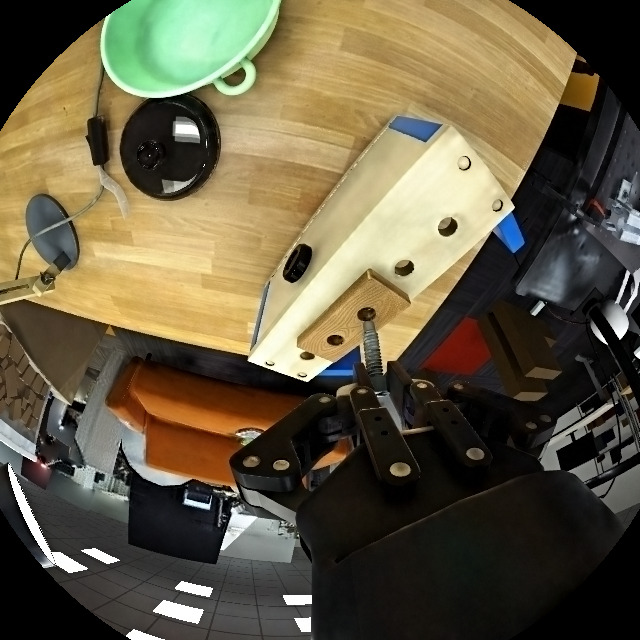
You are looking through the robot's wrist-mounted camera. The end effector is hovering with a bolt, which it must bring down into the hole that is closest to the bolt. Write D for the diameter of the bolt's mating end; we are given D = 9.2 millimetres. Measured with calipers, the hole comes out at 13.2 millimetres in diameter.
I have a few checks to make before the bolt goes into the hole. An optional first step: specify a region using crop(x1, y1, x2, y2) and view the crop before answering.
crop(300, 260, 400, 360)
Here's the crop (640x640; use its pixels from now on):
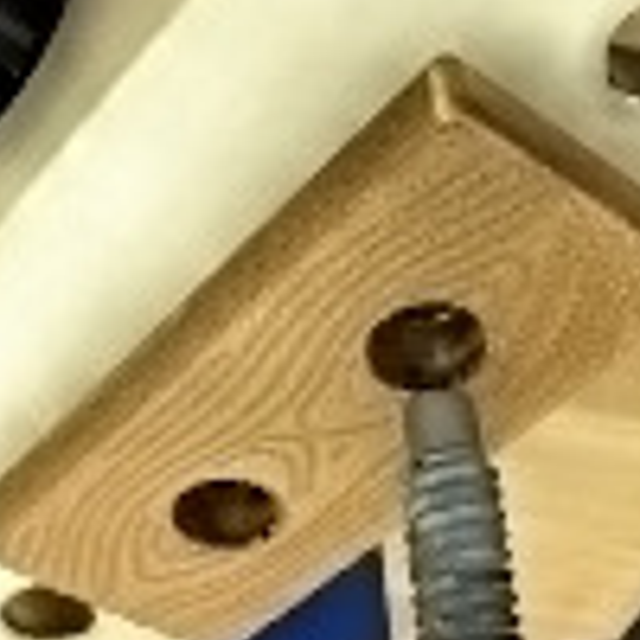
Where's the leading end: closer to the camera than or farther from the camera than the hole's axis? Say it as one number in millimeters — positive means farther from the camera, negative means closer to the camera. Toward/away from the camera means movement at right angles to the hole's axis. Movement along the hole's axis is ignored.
6.7
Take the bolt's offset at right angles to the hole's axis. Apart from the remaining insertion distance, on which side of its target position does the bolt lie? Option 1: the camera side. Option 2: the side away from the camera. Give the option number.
2
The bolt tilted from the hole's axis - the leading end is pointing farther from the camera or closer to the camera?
Closer
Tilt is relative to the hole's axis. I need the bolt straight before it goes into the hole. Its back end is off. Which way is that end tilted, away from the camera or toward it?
Away from the camera.
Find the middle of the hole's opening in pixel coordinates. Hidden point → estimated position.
(427, 347)
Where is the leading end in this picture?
(438, 404)
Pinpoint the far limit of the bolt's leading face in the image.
(441, 421)
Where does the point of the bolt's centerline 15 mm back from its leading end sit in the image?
(455, 525)
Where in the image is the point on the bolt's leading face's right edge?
(475, 398)
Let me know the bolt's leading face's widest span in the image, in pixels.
75
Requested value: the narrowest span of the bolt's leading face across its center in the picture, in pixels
35
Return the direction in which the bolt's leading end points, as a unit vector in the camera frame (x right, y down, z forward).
[-0.03, -0.87, 0.50]
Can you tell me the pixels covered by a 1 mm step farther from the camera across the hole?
6.3
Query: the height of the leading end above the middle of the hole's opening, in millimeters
2.5
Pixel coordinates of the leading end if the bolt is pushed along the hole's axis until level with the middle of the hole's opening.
(435, 387)
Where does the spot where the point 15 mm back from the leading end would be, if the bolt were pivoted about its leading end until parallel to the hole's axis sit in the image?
(454, 508)
